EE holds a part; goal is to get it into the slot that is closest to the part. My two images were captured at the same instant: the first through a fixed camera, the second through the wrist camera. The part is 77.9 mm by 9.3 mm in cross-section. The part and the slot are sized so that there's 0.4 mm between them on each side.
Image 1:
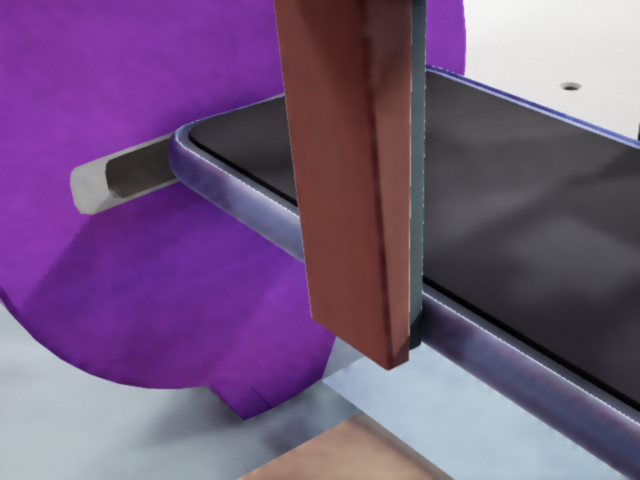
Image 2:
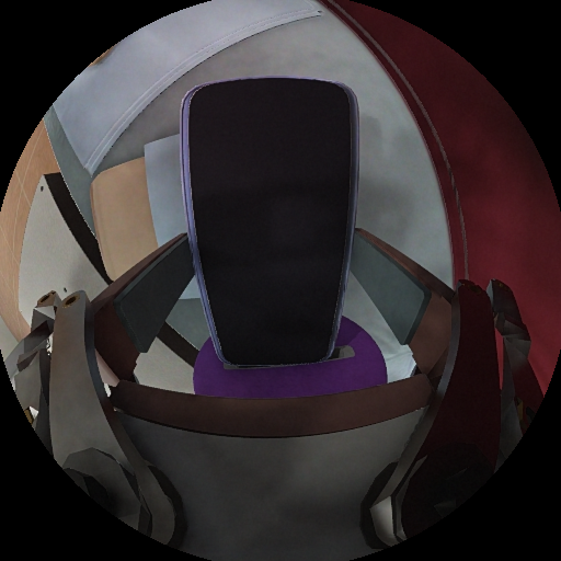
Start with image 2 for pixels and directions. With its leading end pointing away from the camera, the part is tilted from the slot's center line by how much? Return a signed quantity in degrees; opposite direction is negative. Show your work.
Leading end at (275, 362)
50 mm back along its center line: (273, 303)
If it were straight, that would be at (272, 302)
The difference has a component of 0.4 px nearer to the camera
At about 1.04 px/mm, that's 0.4 / 1.04 = 0.4 mm
Its rear end leans asin(0.4 / 50) = 0° that way
=> 0
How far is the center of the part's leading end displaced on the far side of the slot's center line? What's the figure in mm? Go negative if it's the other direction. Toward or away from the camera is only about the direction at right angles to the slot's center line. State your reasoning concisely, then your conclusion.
Image 2: leading end at (275, 362), slot at (290, 359)
Image 1: leading end at (293, 107), slot at (256, 127)
Let g be the gap along the axis, d the offset away from image 2's camera, and s the offset to the right in image 2
s ≈ -10.5 mm
In image 2 it looks -2.4 mm out along the axis: 0.64 g + 0.77 d + 0.04 s = -2.4
In image 1 it looks -8.5 mm across the axis (down is positive): 0.82 d + 0.58 s = -8.5
Solving: g = 0.4 mm, d = -2.9 mm
=> -2.9
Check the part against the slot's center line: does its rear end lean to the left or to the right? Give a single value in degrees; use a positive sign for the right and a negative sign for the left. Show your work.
Leading end at (275, 362)
50 mm back along its center line: (273, 303)
If it were straight, that would be at (272, 302)
The difference has a component of 1.2 px to the right
At about 1.86 px/mm, that's 1.2 / 1.86 = 0.6 mm
Its rear end leans asin(0.6 / 50) = 1° that way, so its leading end points to the left
=> +1
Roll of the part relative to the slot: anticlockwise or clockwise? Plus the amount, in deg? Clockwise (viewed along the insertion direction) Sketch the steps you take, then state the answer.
Across its leading end, its midline runs from (229, 362) to (321, 359)
Matched to the slot, that would run from (229, 364) to (321, 357)
So it's rolled about 3° clockwise
=> 3 degrees clockwise
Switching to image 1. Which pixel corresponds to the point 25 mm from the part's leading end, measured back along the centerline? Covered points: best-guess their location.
(358, 138)
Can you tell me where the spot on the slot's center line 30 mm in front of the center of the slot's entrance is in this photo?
(335, 168)
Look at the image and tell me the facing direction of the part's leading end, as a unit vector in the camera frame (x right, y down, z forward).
[-0.60, -0.37, 0.71]
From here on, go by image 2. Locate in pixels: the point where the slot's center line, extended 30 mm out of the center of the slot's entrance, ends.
(291, 327)
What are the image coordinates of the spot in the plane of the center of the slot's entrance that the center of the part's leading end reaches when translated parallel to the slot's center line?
(275, 362)
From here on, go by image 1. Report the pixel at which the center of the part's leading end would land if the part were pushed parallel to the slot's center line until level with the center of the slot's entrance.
(292, 106)
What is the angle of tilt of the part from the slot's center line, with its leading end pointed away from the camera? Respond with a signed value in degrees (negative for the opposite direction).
+1
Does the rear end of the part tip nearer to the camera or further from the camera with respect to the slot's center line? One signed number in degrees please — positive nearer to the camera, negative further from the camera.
+1
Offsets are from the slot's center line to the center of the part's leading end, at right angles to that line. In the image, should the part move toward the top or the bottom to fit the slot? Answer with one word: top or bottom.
bottom
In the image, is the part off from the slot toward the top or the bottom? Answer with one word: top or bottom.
top
